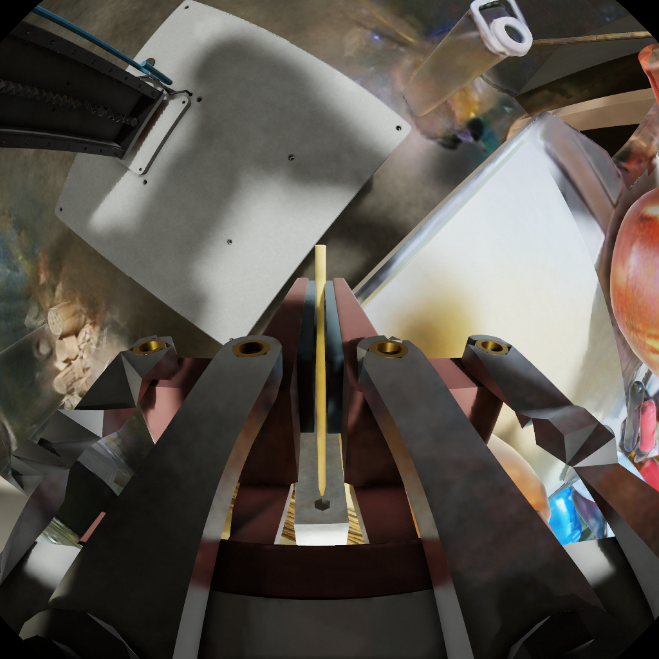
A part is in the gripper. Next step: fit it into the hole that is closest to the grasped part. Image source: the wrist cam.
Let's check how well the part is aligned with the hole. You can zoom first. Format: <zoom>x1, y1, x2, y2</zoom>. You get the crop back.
<zoom>290, 450, 390, 550</zoom>
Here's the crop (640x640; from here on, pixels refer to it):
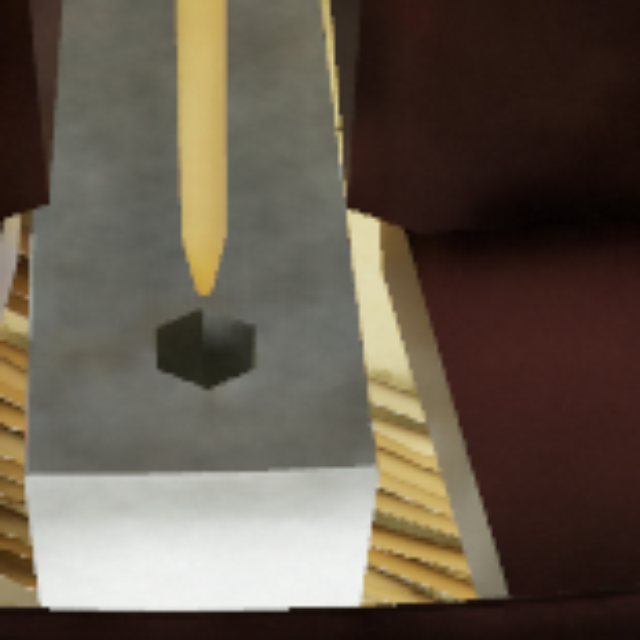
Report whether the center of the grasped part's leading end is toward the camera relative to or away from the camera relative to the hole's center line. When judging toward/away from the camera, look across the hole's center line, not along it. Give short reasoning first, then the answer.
Leading end at (204, 288), hole at (206, 347)
Gap along the axis ≈ 2.4 mm
Pushed straight in, it lands at (204, 303)
Its miss has a component of 44.3 px away from the camera
Scale that way ≈ 8.9 px/mm
Offset = 44.3 / 8.9 = 5.0 mm
Answer: away
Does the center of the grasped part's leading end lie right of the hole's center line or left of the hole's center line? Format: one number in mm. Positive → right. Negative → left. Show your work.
Leading end at (204, 288), hole at (206, 347)
Gap along the axis ≈ 2.4 mm
Pushed straight in, it lands at (204, 303)
Its miss has a component of 2.4 px left
Scale that way ≈ 11.48 px/mm
Offset = 2.4 / 11.48 = 0.2 mm
Answer: -0.2
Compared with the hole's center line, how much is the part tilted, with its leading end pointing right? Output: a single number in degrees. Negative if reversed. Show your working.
Leading end at (204, 288)
30 mm back along its center line: (201, 68)
If it were straight, that would be at (206, 70)
The difference has a component of 4.7 px left
At about 12.96 px/mm, that's 4.7 / 12.96 = 0.4 mm
Its back end leans asin(0.4 / 30) = 1° that way, so its leading end points right
Answer: 1
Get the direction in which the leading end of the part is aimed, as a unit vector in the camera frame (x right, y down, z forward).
[-0.01, 0.92, 0.38]
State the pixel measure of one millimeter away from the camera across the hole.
9.0
